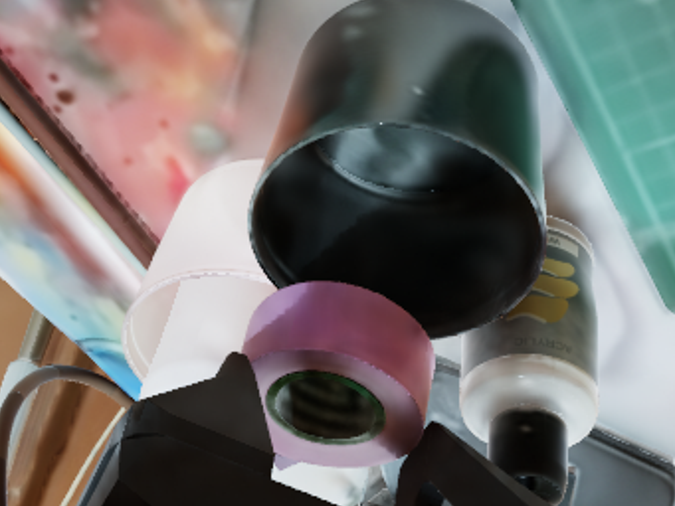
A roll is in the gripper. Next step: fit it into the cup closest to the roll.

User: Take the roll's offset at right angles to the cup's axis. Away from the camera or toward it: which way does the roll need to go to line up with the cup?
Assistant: toward

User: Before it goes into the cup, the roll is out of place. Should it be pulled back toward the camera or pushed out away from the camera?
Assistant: Pulled back

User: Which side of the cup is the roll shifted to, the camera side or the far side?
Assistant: The far side, 18 mm.

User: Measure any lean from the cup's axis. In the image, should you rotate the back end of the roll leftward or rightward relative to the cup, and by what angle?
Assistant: Rightward, 2°

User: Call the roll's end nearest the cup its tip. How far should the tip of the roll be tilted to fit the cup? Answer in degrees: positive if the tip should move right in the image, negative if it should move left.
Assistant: -2°

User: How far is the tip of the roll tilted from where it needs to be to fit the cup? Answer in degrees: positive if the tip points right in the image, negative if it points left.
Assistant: +2°

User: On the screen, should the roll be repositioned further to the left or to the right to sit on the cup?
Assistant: It should be repositioned further to the right.

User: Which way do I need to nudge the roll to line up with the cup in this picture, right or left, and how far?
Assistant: Right, 8 mm

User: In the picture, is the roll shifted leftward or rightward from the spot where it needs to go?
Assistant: It's shifted leftward.
